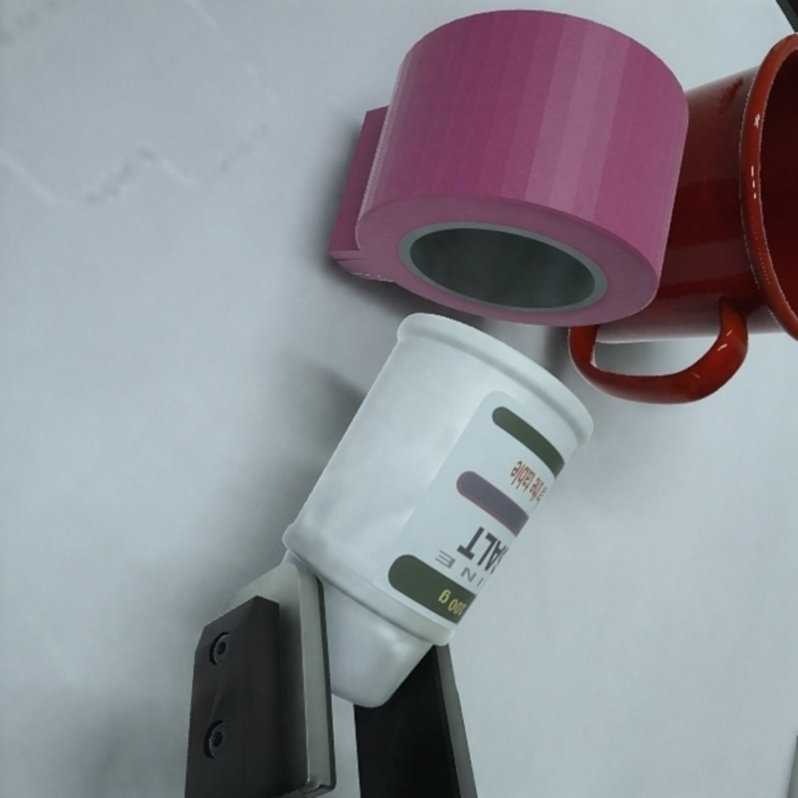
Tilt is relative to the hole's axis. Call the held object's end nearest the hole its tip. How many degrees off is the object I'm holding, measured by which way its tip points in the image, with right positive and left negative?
20°

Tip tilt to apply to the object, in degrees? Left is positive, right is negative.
+20°

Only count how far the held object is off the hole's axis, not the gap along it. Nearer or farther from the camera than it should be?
nearer

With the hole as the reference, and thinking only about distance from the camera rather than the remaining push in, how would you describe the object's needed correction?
Further from the camera

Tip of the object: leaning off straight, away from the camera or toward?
Away

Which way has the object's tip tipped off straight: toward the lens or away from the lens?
Away from the lens, by 2°.

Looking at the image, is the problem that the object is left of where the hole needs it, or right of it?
It's right of it.

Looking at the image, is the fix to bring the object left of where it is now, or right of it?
The fix is to bring it left.
